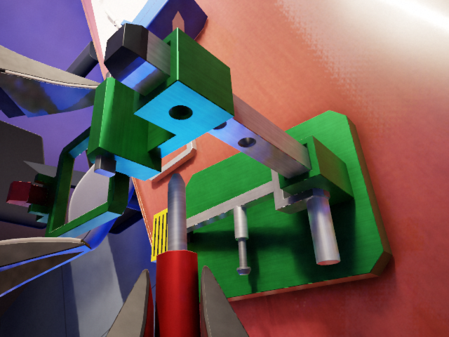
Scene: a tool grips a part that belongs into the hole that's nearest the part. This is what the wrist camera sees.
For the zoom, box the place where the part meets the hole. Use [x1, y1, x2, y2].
[30, 40, 280, 290]
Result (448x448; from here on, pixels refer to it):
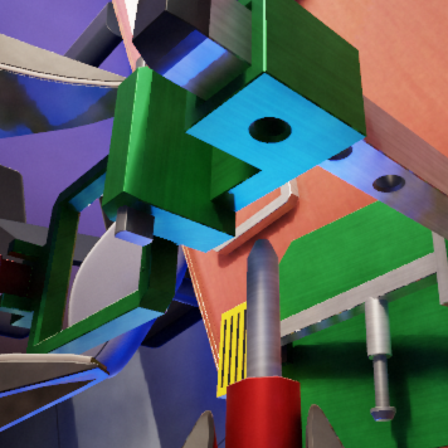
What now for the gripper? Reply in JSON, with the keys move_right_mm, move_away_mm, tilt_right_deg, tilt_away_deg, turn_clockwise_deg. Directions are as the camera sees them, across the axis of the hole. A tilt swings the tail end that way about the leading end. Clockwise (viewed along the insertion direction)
{"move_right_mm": 1.6, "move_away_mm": -7.7, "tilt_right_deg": 0, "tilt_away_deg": 5, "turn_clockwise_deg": 0}
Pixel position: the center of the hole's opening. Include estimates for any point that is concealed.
x=270, y=129
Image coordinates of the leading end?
x=262, y=241
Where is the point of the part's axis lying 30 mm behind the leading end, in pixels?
x=264, y=393
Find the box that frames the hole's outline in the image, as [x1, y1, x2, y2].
[252, 119, 287, 139]
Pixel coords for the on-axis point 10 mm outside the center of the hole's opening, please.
x=270, y=171
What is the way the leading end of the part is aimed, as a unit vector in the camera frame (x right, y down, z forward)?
[-0.08, -0.84, 0.53]
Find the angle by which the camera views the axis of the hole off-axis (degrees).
53°
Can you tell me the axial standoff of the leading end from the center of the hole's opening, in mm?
21.0 mm
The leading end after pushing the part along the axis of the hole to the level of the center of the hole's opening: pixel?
x=262, y=151
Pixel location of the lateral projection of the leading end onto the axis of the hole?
x=271, y=222
